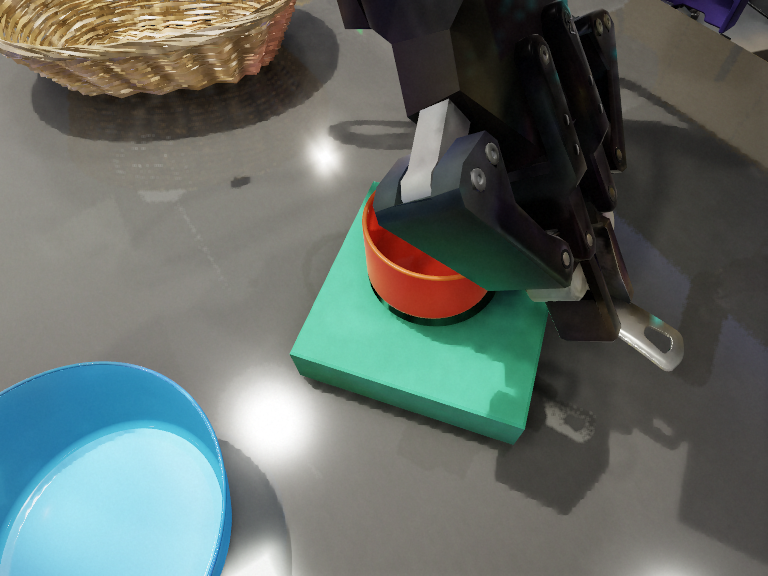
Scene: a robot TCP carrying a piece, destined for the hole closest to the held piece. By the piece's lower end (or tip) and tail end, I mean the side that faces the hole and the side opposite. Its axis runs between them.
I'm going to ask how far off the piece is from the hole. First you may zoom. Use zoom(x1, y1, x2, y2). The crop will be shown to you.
zoom(240, 100, 530, 390)
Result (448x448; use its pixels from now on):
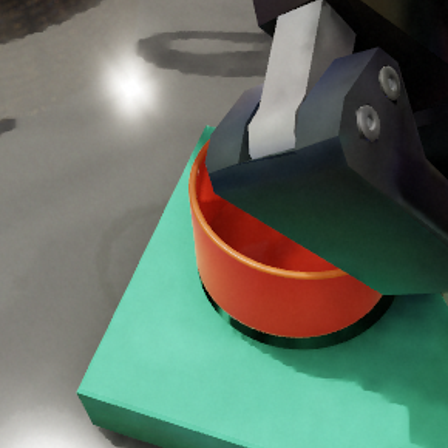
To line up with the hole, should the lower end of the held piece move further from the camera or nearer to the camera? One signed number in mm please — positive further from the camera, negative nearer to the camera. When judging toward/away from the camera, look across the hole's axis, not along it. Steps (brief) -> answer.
Lower end at [291, 258], hole at [298, 256]
Gap along the axis ≈ 4.0 mm
Pushed straight in, it lands at [290, 265]
Its miss has a component of 9.1 px nearer to the camera
Scale that way ≈ 2.66 px/mm
Offset = 9.1 / 2.66 = 3.4 mm
Answer: 3.4
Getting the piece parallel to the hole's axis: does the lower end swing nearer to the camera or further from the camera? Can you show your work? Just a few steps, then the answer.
If it were straight, the piece would be seen about 34° from end-on
It's seen about 39° from end-on
Its tail end leans 39 - 34 = 5° further from the camera, so its lower end points nearer to the camera
Answer: Further
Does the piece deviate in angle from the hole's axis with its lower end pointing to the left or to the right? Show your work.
Lower end at [291, 258]
10 mm back along its center line: [294, 237]
If it were straight, that would be at [292, 239]
The difference has a component of 1.9 px to the right
At about 3.4 px/mm, that's 1.9 / 3.4 = 0.6 mm
Its tail end leans asin(0.6 / 10) = 3° that way, so its lower end points to the left
Answer: Left
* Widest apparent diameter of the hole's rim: 206 px
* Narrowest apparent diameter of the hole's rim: 172 px
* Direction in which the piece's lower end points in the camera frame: [-0.02, 0.58, 0.81]
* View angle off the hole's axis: 34°
